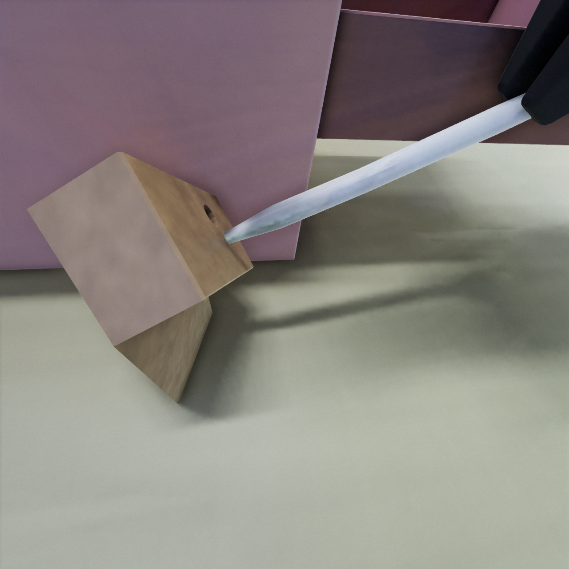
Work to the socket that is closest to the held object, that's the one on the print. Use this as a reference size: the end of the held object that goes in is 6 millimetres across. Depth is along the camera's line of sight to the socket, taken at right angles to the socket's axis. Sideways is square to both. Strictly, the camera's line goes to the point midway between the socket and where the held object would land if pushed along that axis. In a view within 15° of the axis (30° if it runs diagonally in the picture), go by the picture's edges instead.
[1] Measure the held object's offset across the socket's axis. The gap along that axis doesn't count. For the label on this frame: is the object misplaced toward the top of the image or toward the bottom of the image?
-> Bottom
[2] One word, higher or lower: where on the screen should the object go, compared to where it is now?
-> higher
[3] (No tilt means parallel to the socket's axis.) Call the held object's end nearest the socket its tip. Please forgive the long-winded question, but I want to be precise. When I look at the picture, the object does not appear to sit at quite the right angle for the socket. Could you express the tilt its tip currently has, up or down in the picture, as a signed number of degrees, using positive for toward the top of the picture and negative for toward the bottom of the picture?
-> +5°
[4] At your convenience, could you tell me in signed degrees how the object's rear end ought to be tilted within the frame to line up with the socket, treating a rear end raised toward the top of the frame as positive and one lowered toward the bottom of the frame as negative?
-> +5°
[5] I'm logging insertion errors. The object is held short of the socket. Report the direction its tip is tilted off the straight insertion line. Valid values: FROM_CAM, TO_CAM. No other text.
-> TO_CAM
